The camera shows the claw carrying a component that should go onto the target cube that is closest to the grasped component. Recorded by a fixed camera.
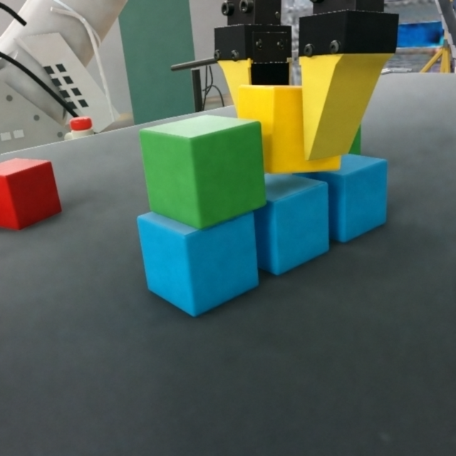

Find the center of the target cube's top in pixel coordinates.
(274, 184)
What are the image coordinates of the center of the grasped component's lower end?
(286, 165)
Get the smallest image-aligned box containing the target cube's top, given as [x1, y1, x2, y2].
[220, 170, 329, 202]
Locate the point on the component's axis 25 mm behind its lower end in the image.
(289, 99)
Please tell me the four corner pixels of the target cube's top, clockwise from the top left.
(220, 187), (275, 170), (329, 181), (273, 202)
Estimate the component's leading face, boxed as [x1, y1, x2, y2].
[235, 158, 341, 174]
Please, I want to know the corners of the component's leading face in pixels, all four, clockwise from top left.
(235, 161), (300, 158), (341, 170), (269, 174)
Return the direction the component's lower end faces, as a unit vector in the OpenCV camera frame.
[-0.02, 0.96, 0.29]
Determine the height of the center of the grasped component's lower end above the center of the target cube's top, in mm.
7.3 mm
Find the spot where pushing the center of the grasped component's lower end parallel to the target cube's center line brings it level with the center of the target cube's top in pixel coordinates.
(287, 183)
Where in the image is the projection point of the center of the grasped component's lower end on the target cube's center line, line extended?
(273, 167)
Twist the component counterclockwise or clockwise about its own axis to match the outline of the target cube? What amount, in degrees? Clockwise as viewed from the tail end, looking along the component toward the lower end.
Counterclockwise, 17°
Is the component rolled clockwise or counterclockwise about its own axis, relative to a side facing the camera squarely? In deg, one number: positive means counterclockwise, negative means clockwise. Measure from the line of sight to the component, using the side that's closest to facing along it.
29
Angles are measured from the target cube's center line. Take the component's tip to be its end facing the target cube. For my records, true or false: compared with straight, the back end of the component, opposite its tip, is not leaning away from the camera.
False
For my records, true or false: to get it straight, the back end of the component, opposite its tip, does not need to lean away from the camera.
True
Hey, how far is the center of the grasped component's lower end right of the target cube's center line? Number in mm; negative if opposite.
5.0
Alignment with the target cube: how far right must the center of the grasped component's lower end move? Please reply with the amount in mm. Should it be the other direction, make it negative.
-5.0
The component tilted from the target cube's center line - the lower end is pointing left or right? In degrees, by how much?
Left, 6°
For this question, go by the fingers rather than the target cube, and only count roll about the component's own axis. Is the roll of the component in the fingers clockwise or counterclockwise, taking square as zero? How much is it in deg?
Clockwise, 16°
